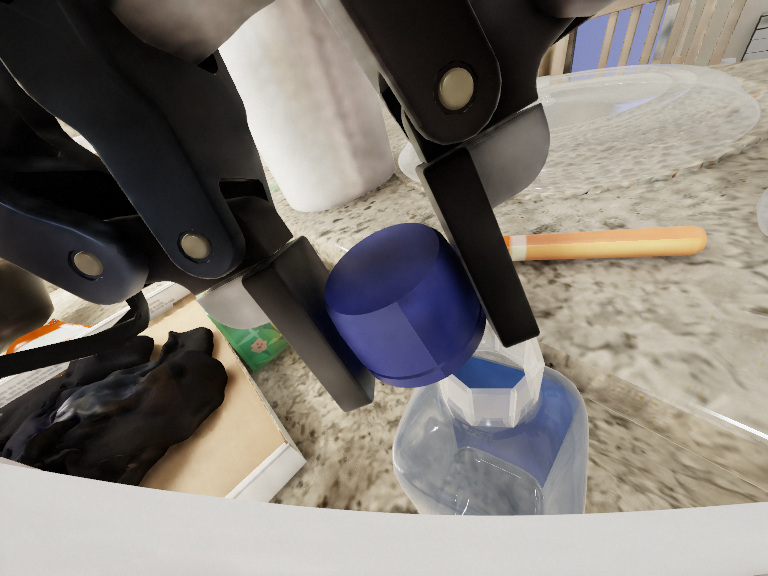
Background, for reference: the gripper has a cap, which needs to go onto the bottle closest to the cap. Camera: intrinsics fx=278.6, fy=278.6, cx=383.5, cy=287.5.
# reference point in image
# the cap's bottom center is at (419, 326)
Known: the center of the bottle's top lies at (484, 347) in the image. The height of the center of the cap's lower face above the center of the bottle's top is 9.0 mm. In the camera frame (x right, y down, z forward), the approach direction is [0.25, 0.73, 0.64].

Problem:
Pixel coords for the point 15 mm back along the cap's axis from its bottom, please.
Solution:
(392, 286)
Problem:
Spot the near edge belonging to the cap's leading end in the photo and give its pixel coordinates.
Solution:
(423, 389)
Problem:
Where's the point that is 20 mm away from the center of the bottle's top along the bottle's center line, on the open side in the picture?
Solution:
(482, 288)
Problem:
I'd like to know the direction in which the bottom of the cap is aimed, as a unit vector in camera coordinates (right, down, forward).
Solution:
[0.46, 0.66, 0.60]
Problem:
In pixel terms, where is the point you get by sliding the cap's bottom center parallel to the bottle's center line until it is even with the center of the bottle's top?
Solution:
(425, 348)
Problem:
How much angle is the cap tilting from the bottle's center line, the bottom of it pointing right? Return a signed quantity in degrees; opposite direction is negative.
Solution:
+12.3
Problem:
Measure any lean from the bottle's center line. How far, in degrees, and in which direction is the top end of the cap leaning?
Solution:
12.3° to the left
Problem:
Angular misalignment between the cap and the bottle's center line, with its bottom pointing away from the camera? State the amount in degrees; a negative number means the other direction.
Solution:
+1.7
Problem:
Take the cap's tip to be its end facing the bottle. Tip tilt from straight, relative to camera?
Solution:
1.7° away from the camera.
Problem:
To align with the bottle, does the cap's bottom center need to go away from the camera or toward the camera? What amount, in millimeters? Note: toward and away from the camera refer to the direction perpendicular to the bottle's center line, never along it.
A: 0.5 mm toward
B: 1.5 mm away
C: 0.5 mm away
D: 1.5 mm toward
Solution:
D
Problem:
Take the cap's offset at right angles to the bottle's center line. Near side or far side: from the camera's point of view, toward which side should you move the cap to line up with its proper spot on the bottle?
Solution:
Near side
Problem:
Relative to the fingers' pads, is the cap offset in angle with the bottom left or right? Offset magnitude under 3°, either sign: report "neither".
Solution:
neither
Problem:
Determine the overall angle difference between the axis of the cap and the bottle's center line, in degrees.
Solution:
12.4°
